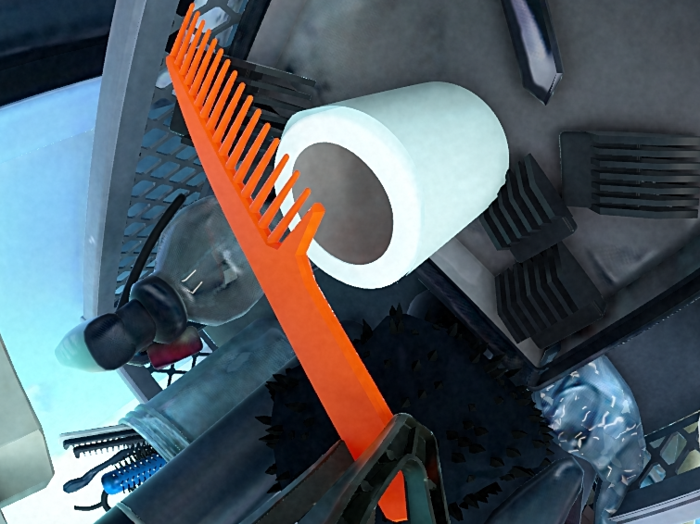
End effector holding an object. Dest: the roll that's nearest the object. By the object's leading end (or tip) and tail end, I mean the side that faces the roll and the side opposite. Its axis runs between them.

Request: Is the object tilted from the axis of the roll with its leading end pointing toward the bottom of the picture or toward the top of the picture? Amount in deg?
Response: 15° down
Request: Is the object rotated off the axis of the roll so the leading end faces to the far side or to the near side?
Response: Near side
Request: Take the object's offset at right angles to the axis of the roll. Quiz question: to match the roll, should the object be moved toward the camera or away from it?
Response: Away from it
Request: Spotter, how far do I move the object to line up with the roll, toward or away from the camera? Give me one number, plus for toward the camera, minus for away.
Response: -1.7 mm
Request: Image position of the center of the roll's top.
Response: x=336, y=207
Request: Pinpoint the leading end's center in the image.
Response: x=278, y=220
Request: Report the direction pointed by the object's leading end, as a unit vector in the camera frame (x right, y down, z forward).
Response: [0.73, -0.20, 0.66]
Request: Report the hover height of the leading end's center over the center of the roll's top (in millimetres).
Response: 27.5
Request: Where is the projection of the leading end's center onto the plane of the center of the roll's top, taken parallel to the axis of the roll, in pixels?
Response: x=332, y=192
